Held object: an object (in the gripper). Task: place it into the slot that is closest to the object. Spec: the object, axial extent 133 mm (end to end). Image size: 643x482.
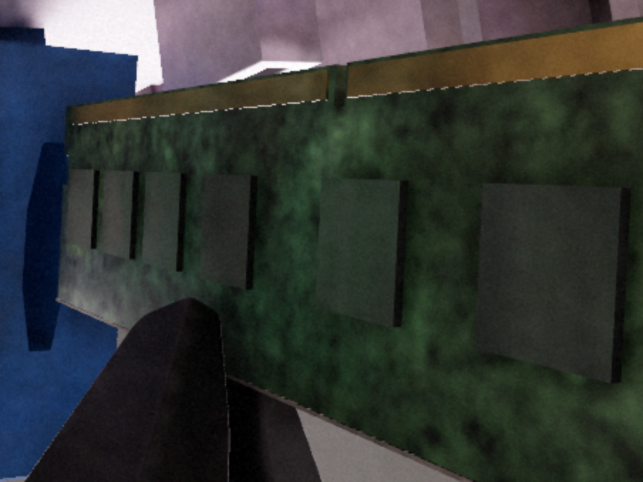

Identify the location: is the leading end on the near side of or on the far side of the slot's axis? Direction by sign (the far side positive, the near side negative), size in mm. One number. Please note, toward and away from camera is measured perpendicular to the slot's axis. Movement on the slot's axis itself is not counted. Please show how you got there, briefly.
Leading end at (64, 203), slot at (46, 247)
Gap along the axis ≈ 8.3 mm
Pushed straight in, it lands at (46, 198)
Its miss has a component of 16.4 px to the near side
Scale that way ≈ 5.43 px/mm
Offset = 16.4 / 5.43 = 3.0 mm
Answer: -3.0

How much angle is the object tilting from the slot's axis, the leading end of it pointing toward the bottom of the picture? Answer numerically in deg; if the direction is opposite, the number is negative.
3

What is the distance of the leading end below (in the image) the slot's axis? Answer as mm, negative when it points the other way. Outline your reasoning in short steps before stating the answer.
Leading end at (64, 203), slot at (46, 247)
Gap along the axis ≈ 8.3 mm
Pushed straight in, it lands at (46, 198)
Its miss has a component of 46.4 px toward the top of the picture
Scale that way ≈ 5.86 px/mm
Offset = 46.4 / 5.86 = 7.9 mm
Answer: -7.9

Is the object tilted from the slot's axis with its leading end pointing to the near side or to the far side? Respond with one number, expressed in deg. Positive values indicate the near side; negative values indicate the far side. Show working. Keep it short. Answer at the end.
If it were straight, the object would be seen about 23° from end-on
It's seen about 20° from end-on
Its tail end leans 23 - 20 = 3° to the near side, so its leading end points to the far side
Answer: -3
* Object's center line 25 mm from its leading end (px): (128, 212)
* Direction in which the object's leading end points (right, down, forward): [-0.39, -0.03, 0.92]
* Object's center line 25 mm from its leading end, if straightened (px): (133, 224)
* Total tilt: 4°
